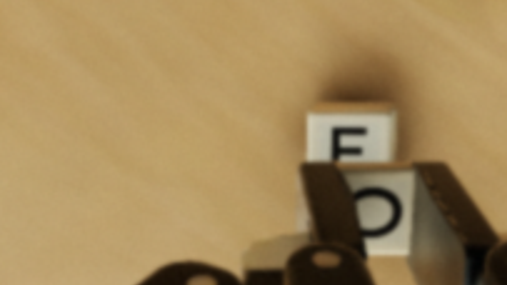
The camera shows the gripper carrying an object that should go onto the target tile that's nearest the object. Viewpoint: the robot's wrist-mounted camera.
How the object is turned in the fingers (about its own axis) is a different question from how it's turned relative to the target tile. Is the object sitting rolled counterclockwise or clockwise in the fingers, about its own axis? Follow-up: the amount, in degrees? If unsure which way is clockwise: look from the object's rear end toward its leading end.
0 deg
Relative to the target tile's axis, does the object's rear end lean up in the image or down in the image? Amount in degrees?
Unclear from this view: probably between 1 deg up and 30 deg down. I'd look again from closer, or from another side.
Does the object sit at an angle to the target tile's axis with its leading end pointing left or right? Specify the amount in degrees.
Unclear from this view: probably between 19 deg left and 11 deg right. A closer look or another angle would help.
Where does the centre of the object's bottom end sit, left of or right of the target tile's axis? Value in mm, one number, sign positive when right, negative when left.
2.0
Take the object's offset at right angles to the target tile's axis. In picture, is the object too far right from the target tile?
Yes
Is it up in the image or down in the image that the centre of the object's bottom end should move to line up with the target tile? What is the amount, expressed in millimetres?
up, 5.0 mm
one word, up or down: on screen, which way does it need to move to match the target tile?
up
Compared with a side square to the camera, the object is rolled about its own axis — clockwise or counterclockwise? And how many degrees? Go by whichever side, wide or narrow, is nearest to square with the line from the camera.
clockwise, 24 deg
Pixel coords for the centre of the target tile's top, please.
(349, 151)
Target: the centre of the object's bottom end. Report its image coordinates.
(368, 204)
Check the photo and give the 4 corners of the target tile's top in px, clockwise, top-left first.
(307, 109), (393, 110), (390, 193), (306, 191)
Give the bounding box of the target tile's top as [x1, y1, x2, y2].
[306, 109, 393, 193]
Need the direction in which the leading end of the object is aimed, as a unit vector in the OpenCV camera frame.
[-0.02, -0.33, 0.94]
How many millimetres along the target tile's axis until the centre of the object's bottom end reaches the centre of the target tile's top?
Can't tell exactly from nearly end-on: roughly 12 to 32 mm. A side view would settle it.
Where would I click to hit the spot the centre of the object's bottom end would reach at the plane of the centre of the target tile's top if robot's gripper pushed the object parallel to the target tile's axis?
(357, 173)
